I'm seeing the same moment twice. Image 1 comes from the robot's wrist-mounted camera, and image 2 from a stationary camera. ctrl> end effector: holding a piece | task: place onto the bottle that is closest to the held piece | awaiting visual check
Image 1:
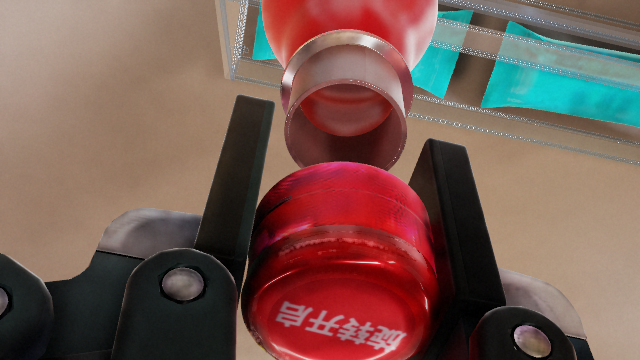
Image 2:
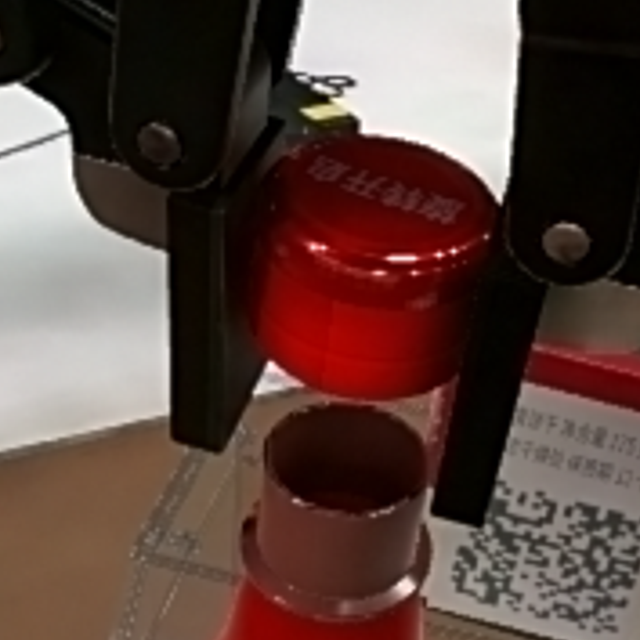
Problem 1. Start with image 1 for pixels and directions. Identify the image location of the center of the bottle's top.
[345, 135]

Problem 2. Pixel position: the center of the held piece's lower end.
[340, 229]

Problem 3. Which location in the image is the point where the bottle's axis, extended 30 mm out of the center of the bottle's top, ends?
[342, 234]

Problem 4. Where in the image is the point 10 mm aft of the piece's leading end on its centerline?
[340, 276]

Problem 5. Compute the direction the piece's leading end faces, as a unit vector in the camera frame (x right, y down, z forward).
[0.03, -0.63, 0.78]

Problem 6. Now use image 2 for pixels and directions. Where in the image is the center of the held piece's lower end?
[363, 322]

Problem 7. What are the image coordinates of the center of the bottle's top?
[347, 454]

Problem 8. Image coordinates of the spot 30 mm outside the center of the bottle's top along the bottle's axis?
[370, 272]

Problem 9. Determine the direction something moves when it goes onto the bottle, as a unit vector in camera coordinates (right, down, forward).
[-0.11, 0.79, 0.60]

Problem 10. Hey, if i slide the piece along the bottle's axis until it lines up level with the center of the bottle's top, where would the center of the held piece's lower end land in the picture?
[345, 469]

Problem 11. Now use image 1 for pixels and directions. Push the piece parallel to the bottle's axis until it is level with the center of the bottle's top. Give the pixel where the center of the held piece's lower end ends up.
[343, 149]

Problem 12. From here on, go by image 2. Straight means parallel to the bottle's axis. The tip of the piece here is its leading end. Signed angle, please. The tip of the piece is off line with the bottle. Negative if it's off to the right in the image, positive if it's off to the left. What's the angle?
2°

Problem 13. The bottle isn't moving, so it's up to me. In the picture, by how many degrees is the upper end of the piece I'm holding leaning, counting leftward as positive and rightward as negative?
-2°

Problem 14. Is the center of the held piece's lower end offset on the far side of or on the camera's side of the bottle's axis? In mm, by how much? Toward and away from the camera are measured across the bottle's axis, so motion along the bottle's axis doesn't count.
3.2 mm to the camera's side

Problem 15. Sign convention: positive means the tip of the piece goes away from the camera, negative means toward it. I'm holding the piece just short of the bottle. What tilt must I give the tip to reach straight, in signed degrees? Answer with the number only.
-5

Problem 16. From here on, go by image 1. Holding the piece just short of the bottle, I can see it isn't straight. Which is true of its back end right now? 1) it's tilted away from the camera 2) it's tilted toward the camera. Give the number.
1

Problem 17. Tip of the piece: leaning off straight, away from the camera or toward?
Toward
